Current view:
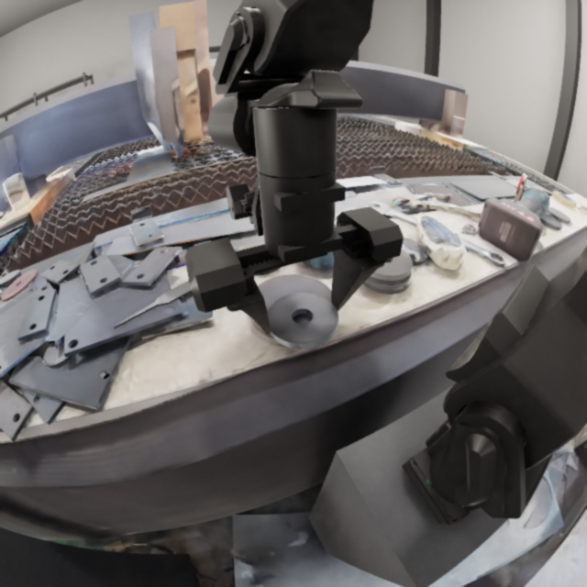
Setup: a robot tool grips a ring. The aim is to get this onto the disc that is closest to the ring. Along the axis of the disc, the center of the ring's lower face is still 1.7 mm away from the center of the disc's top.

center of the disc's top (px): (291, 301)
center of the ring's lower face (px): (302, 321)
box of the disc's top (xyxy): [247, 274, 335, 334]
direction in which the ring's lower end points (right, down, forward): [0.03, 0.76, 0.65]
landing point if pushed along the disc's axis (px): (302, 322)

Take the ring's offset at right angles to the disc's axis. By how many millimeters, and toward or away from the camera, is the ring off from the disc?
32.5 mm toward the camera.

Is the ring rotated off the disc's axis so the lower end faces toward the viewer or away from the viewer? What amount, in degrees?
toward, 1 degree
